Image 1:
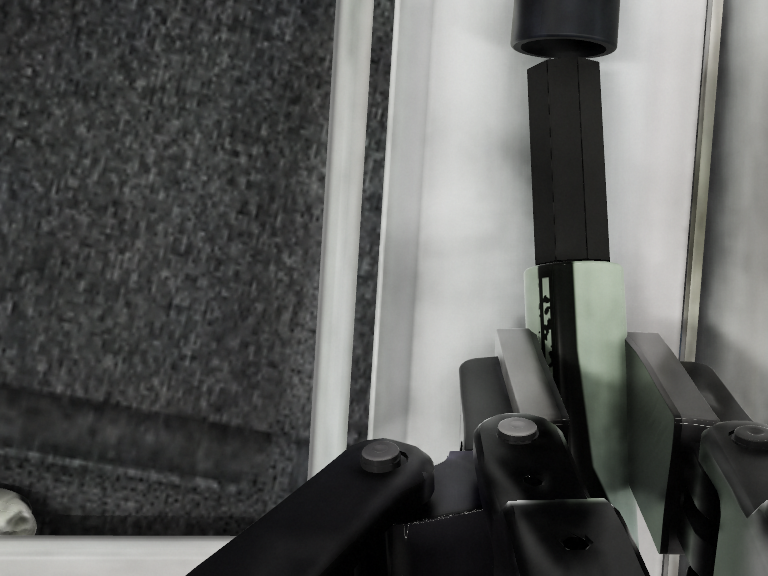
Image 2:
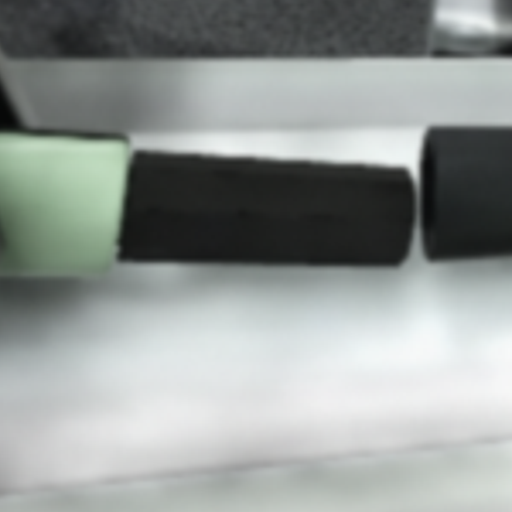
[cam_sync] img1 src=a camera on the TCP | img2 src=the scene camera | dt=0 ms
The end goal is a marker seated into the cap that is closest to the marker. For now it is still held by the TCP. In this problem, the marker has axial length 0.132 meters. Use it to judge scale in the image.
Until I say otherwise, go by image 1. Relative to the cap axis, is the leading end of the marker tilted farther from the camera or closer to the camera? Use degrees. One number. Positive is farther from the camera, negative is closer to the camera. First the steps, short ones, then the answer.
If it were straight, the marker would be seen about 79° from end-on
It's seen about 70° from end-on
Its rear end leans 79 - 70 = 9° closer to the camera, so its leading end points farther from the camera
So: +9
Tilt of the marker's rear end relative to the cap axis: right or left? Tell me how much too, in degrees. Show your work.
Leading end at [563, 70]
50 mm back along its center line: [576, 343]
If it were straight, that would be at [542, 341]
The difference has a component of 33.2 px right
At about 5.63 px/mm, that's 33.2 / 5.63 = 5.9 mm
Its rear end leans asin(5.9 / 50) = 7° that way, so its leading end points left
So: Right, 7°
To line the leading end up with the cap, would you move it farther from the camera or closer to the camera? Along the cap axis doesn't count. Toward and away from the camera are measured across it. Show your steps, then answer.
Image 1: leading end at [563, 70], cap at [562, 48]
Image 2: leading end at [402, 216], cap at [426, 193]
Let g be the gap along the axis, d the offset away from image 1's camera, and s the offset to the right in image 1
s ≈ 0.4 mm
In image 1 it looks 3.9 mm out along the axis: 0.98 g + 0.22 d = 3.9
In image 2 it looks 3.1 mm across the axis (down is positive): 0.88 d + 0.48 s = 3.1
Solving: g = 3.2 mm, d = 3.3 mm
So: Closer
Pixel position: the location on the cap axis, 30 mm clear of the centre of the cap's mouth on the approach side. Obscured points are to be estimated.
[550, 215]
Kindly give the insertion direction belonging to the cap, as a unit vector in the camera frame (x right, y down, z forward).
[0.07, -1.00, -0.05]
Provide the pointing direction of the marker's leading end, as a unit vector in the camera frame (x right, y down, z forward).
[-0.02, -0.99, 0.13]
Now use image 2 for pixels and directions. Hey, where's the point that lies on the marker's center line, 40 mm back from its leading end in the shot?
[90, 203]
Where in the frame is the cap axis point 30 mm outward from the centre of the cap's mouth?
[200, 200]
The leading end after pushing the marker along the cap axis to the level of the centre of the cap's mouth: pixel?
[425, 215]
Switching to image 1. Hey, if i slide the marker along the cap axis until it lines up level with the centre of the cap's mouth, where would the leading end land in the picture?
[564, 52]
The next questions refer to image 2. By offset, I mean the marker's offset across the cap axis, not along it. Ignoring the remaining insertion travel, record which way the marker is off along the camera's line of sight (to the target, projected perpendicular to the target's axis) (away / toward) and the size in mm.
Away, 1.3 mm
